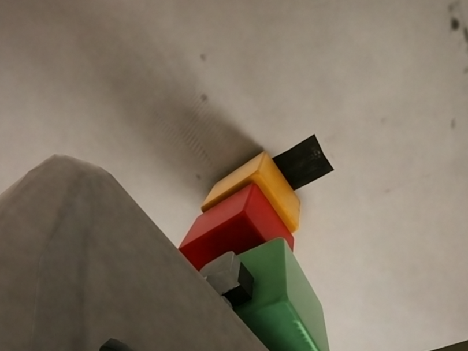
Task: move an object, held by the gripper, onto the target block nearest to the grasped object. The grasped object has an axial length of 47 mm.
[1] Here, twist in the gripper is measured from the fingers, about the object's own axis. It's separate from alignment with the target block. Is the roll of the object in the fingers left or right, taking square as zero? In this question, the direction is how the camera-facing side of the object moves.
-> Right
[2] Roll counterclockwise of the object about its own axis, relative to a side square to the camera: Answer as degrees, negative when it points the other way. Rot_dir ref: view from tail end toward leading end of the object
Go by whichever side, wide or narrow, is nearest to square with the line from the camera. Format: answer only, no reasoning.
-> 30
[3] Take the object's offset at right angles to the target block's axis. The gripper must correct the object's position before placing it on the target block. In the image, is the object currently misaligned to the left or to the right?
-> To the right
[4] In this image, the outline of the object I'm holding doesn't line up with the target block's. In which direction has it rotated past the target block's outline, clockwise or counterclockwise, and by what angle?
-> Clockwise, 7°.
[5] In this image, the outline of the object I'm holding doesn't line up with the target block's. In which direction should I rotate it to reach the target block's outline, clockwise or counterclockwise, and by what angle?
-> Counterclockwise, 7°.
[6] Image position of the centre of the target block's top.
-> (233, 265)
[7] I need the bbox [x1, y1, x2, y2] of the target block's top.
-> [173, 211, 292, 311]
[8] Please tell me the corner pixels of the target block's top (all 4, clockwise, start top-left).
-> (173, 252), (243, 211), (292, 278), (224, 311)
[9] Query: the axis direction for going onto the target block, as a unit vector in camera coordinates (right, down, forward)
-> [0.11, -0.50, 0.86]
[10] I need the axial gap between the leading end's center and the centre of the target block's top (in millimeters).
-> 20.1
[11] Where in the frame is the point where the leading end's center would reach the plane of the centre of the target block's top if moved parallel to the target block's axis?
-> (265, 268)
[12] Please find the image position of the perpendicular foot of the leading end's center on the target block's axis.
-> (225, 285)
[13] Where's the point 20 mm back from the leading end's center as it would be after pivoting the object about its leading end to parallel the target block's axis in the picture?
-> (256, 314)
